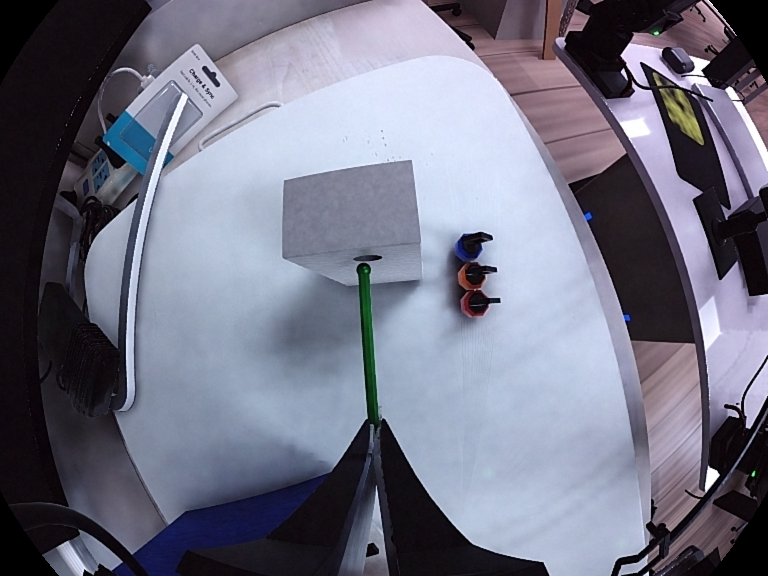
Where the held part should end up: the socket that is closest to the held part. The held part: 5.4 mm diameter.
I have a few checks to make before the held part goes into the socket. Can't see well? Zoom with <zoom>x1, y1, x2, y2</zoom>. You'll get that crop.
<zoom>300, 220, 430, 350</zoom>
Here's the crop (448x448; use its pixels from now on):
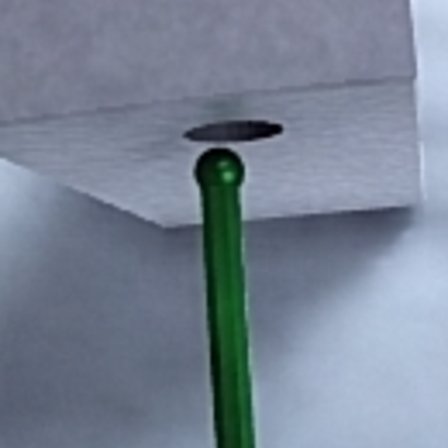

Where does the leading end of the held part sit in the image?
(218, 147)

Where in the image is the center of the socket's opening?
(234, 132)

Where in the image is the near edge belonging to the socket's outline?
(233, 121)

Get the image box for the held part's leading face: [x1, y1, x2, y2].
[195, 142, 240, 152]

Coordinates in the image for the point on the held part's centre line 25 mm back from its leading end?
(231, 384)

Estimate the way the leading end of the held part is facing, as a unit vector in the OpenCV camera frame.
[-0.06, -0.99, 0.12]

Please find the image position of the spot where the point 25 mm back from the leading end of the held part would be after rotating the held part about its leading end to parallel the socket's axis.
(233, 384)

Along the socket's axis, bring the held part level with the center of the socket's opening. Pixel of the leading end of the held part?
(216, 126)

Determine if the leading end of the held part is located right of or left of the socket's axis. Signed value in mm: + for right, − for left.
-1.8

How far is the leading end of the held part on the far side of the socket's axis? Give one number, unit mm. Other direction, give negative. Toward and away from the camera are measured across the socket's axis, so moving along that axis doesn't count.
-3.9

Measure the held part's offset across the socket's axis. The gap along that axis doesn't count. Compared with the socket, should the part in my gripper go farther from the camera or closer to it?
It should go farther from the camera.
